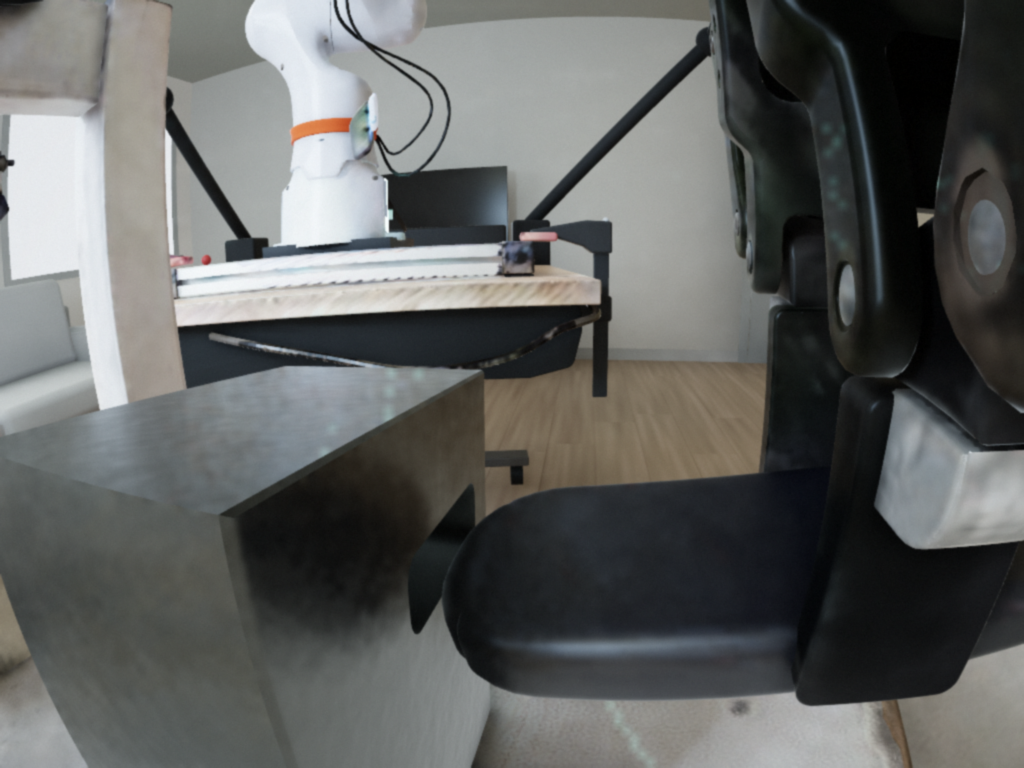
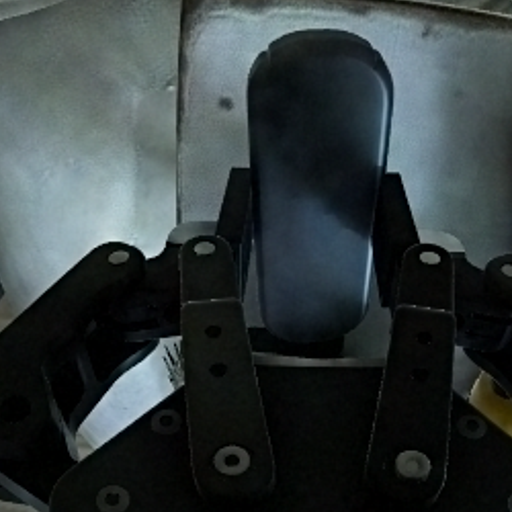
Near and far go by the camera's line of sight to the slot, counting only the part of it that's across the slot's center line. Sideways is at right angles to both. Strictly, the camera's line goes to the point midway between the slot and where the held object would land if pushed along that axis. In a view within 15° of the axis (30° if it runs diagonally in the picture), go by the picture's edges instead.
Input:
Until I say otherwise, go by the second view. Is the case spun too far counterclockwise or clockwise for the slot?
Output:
Counterclockwise

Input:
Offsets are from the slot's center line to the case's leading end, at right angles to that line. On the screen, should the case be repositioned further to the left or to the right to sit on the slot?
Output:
It should be repositioned further to the left.

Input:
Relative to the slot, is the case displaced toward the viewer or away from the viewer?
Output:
Toward the viewer

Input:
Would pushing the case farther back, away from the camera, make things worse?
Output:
No

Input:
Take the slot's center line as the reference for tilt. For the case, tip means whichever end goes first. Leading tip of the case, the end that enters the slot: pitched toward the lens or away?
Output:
Away

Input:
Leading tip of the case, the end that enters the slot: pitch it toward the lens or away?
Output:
Toward the lens

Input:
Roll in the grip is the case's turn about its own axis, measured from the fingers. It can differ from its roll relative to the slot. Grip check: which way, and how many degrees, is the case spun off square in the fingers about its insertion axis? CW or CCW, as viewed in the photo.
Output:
CCW 7.0°

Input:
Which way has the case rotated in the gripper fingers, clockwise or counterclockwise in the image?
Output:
Counterclockwise

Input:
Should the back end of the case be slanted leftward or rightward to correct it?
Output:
It should be slanted leftward.

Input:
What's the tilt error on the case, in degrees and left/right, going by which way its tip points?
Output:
4.2° left
